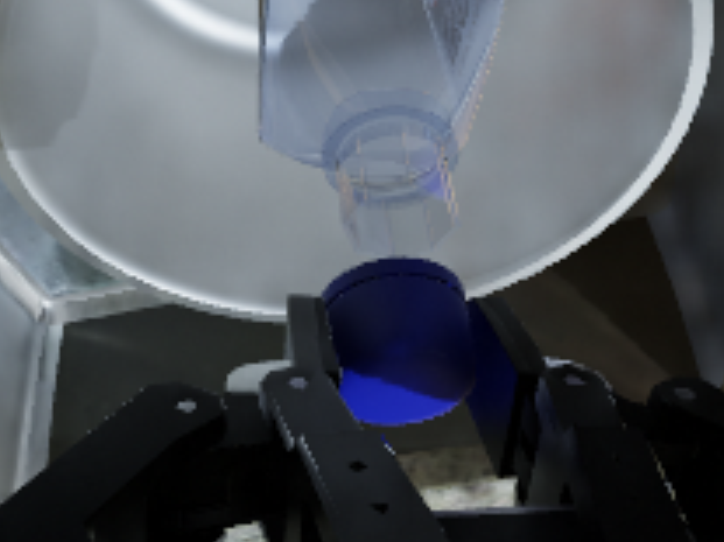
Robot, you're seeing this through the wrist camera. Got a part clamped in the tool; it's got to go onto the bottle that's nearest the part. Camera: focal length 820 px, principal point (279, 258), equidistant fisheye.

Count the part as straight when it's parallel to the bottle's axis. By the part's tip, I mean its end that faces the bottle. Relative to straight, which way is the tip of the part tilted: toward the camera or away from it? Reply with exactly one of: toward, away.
away
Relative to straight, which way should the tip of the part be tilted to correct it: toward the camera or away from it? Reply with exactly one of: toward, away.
toward
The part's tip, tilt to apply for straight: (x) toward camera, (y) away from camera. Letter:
x
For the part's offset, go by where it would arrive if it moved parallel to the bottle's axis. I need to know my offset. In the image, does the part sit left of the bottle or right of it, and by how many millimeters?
Left of it, 4.7 mm
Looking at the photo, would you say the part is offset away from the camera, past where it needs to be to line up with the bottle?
Yes
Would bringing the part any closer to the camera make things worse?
No
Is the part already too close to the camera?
No
